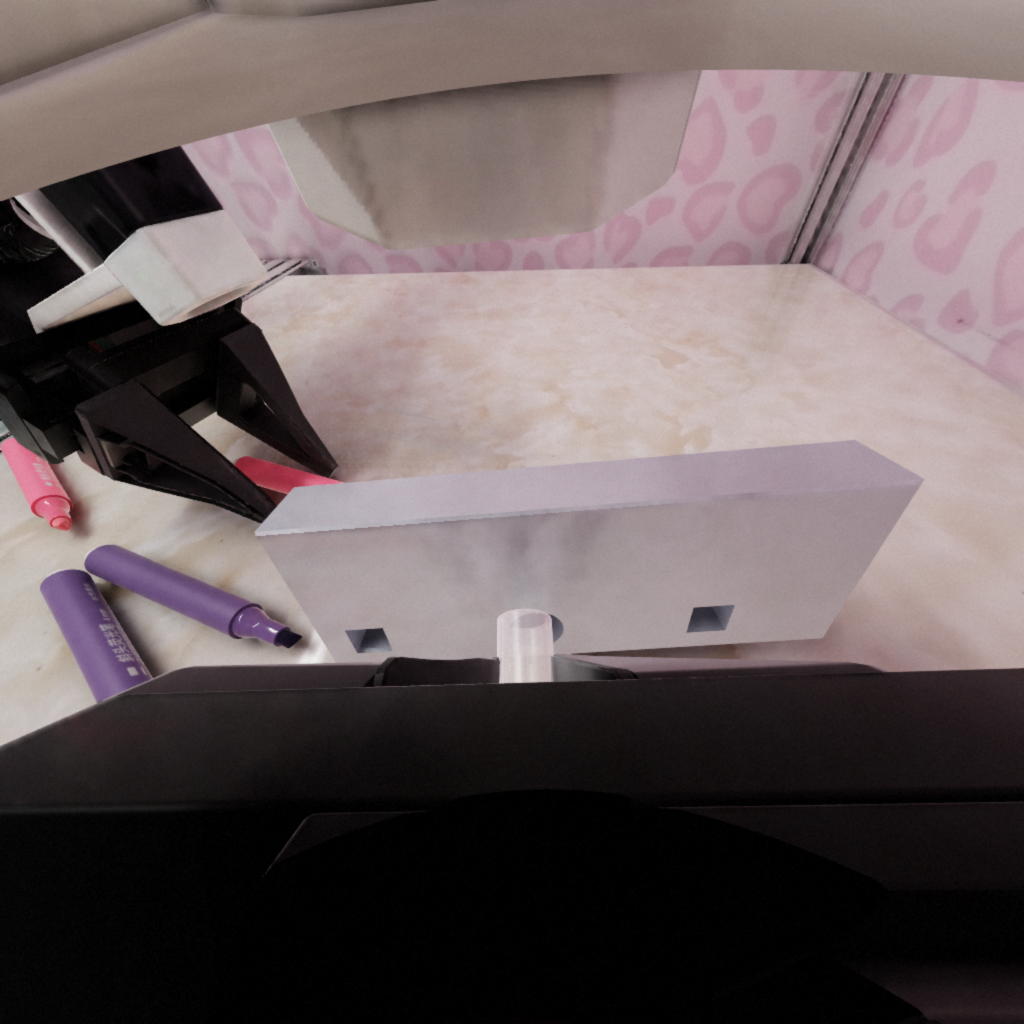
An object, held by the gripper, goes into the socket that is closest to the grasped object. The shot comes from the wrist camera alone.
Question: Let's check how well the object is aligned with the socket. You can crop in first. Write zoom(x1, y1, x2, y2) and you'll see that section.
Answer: zoom(420, 570, 590, 740)
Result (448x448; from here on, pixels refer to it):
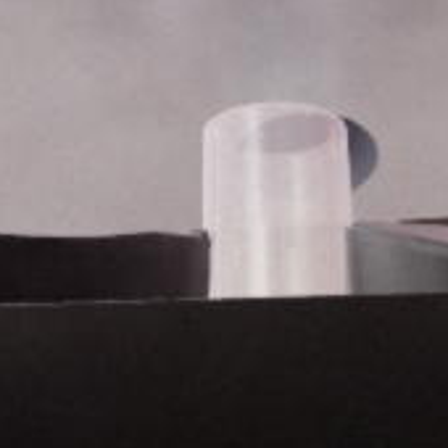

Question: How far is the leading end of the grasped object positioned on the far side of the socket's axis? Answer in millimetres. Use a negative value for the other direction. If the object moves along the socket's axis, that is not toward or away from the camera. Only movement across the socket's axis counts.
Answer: -11.8

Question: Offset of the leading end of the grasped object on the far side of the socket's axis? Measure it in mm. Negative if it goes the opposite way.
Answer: -11.8

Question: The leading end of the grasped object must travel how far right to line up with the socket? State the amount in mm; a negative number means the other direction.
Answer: 3.3

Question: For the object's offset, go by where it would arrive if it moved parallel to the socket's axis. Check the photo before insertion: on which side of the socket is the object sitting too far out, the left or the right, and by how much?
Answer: The left, 3.3 mm

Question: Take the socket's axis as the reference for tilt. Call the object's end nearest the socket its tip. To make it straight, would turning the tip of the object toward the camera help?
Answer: No

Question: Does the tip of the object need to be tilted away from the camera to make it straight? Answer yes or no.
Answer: yes

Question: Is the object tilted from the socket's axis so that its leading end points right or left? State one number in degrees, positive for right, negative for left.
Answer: 1

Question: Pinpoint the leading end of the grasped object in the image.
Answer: (274, 131)

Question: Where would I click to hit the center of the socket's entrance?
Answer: (306, 159)

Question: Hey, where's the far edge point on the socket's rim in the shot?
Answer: (308, 202)

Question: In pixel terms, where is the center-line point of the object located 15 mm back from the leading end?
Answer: (279, 281)

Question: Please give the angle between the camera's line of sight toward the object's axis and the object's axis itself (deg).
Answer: 68 deg

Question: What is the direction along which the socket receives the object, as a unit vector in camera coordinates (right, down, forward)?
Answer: [-0.01, -0.58, 0.81]

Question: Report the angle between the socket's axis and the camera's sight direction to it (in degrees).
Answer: 53 deg

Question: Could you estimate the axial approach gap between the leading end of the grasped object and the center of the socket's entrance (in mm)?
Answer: 5.1 mm

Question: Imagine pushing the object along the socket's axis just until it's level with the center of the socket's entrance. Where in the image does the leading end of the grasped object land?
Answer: (273, 93)
